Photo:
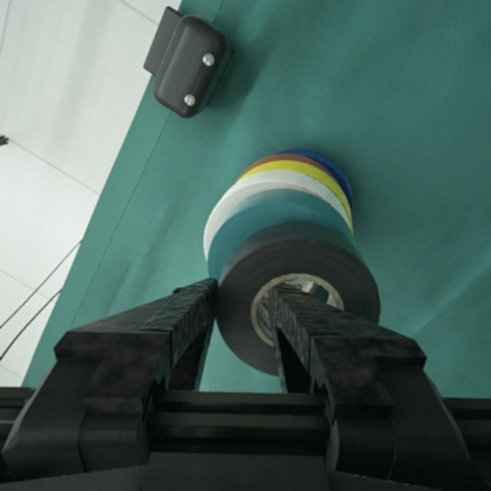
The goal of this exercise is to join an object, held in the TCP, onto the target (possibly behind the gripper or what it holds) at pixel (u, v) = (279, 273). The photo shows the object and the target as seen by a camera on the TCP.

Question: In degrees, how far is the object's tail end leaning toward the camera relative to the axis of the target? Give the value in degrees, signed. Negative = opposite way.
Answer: 5
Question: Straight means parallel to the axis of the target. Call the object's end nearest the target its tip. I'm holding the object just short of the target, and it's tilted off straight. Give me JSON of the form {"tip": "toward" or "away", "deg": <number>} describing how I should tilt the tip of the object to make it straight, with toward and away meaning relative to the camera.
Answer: {"tip": "toward", "deg": 5}
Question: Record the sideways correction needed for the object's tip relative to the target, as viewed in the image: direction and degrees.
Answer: Right, 8°
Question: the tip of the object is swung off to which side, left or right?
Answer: left
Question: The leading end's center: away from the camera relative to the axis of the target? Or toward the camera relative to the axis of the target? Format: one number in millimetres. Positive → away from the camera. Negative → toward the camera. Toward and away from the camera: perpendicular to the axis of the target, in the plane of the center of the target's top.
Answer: 3.2
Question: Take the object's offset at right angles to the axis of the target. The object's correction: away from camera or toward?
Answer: Toward the camera.
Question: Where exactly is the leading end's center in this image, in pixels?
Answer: (294, 291)
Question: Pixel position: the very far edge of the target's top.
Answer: (269, 332)
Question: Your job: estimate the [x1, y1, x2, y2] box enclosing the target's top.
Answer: [207, 202, 358, 334]
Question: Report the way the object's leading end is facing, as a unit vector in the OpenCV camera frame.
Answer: [0.05, -0.39, 0.92]
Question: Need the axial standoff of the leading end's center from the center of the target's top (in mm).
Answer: 7.3
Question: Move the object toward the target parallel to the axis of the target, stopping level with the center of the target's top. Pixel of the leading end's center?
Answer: (295, 282)
